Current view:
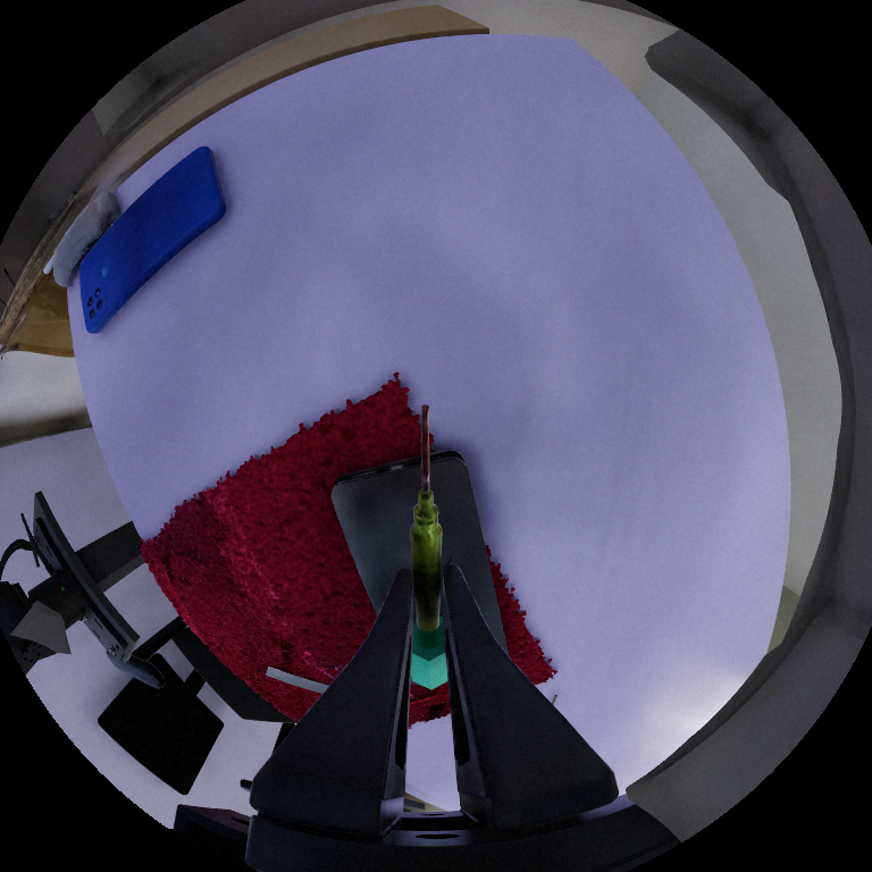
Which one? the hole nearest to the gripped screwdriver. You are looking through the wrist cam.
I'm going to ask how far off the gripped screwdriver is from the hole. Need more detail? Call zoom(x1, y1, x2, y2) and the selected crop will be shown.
zoom(380, 570, 500, 690)
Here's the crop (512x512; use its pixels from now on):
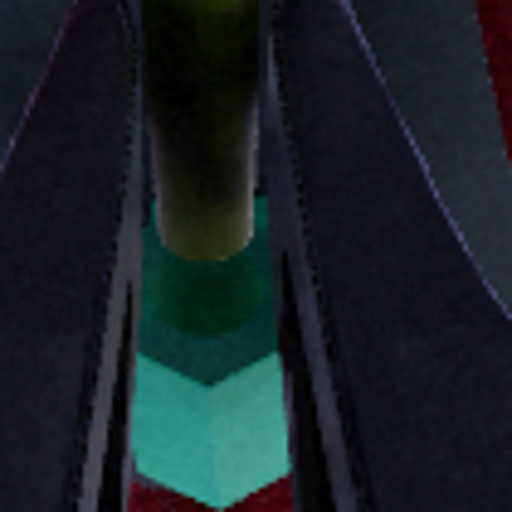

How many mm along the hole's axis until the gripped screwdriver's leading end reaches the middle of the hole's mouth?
11.7 mm

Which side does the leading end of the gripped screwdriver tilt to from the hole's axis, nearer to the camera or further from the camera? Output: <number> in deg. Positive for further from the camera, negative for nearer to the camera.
-6

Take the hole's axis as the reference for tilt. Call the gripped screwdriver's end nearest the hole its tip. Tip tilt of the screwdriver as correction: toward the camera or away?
As correction, the tip should be tilted 6° away from the camera.

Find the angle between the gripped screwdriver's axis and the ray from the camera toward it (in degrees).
33°

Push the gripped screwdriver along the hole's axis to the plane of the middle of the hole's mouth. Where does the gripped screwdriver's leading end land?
(209, 282)

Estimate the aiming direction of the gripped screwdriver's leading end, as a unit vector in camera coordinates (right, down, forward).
[0.00, 0.91, 0.41]

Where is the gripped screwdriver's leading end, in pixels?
(205, 228)

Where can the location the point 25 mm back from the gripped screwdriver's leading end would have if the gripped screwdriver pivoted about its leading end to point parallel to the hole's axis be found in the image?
(195, 77)
